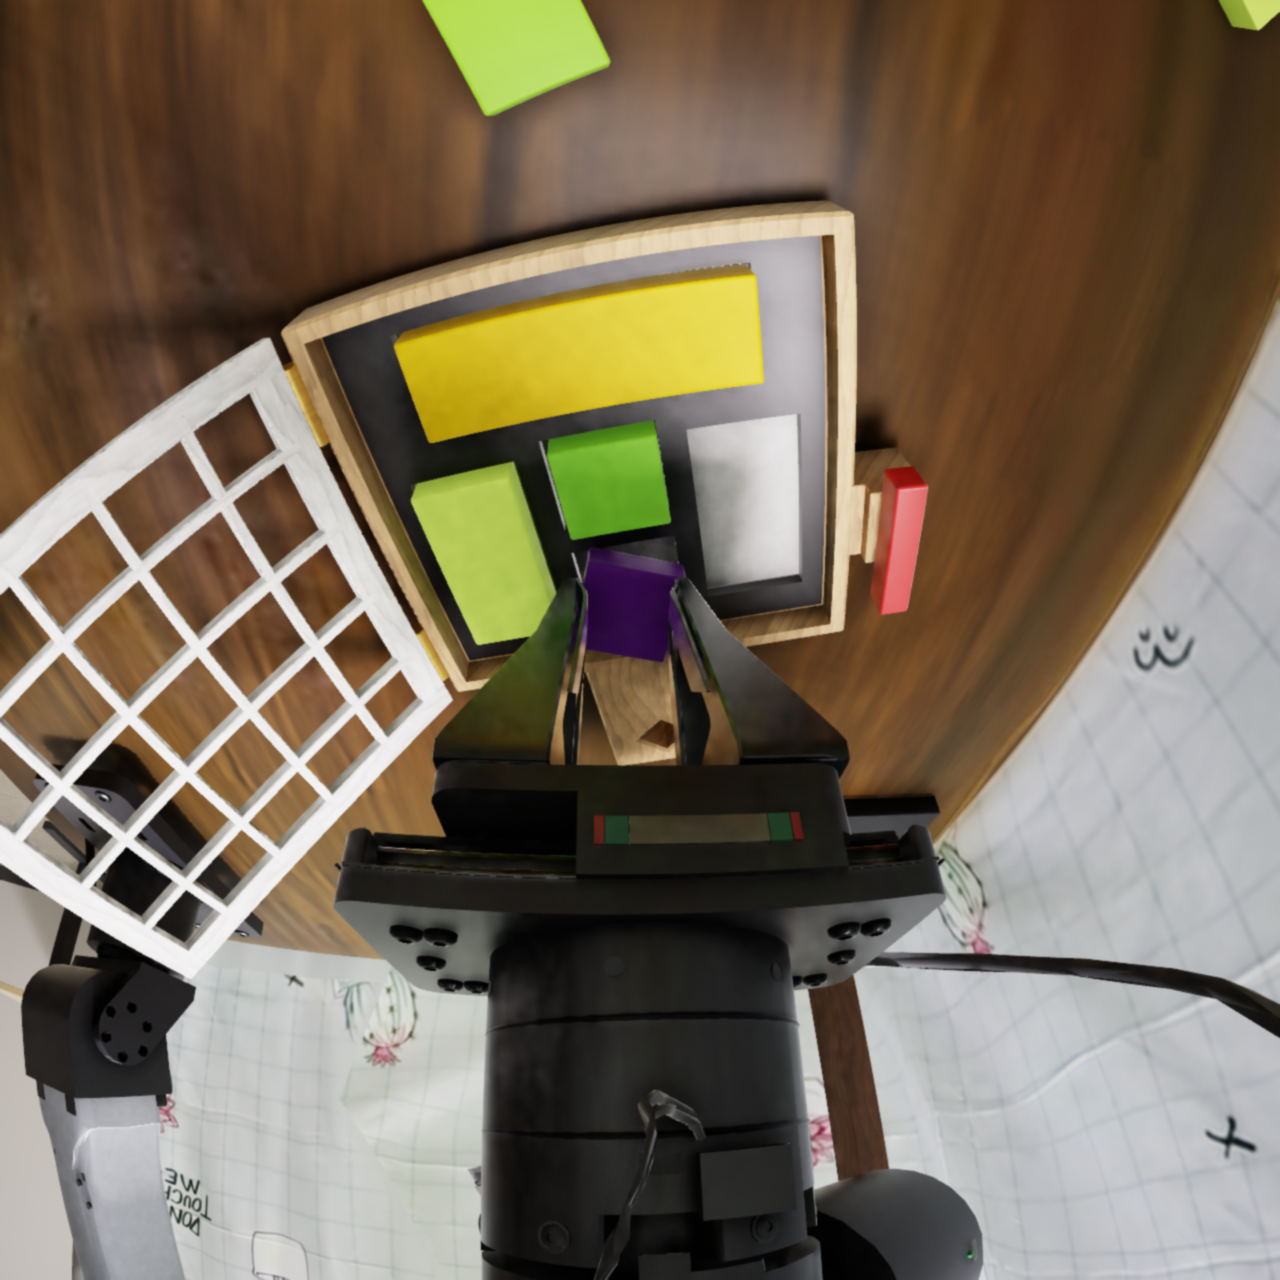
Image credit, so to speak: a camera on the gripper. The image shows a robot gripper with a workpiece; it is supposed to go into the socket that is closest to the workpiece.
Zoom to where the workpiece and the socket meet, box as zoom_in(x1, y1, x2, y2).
zoom_in(470, 470, 720, 720)
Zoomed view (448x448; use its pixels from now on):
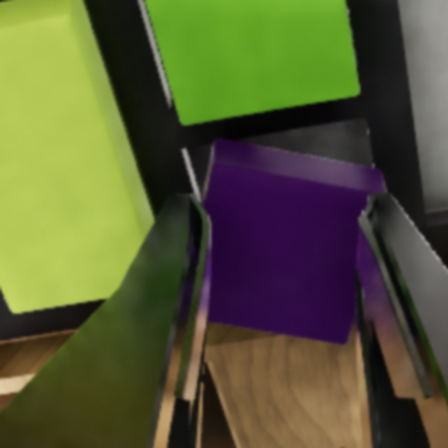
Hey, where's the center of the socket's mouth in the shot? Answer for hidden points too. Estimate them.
[289, 202]
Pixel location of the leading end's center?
[280, 227]
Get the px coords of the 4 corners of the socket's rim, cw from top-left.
[180, 148], [366, 116], [388, 251], [219, 279]
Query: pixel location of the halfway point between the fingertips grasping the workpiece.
[284, 235]
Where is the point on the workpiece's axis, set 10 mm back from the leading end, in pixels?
[282, 256]
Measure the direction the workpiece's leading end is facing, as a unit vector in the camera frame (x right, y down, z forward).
[-0.04, -0.51, 0.86]
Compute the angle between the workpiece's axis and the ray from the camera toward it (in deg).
27
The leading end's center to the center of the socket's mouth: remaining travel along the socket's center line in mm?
5.8 mm
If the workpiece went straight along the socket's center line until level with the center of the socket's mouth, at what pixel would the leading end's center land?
[279, 204]
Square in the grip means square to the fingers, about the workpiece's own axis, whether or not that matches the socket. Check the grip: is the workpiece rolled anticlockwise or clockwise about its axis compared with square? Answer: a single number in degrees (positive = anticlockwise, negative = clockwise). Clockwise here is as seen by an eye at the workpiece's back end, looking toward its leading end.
-10
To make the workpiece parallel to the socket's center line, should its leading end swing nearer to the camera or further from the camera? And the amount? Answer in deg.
15 degrees nearer
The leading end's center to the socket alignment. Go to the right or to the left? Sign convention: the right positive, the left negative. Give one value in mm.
+1.7
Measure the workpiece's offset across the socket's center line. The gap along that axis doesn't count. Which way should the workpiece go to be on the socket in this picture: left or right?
right
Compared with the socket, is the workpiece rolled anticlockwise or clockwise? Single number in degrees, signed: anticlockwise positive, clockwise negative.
-23
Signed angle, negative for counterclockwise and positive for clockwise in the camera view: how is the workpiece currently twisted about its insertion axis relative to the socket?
23°
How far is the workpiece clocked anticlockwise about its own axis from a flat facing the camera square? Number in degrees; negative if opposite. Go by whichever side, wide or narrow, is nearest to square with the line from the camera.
-15
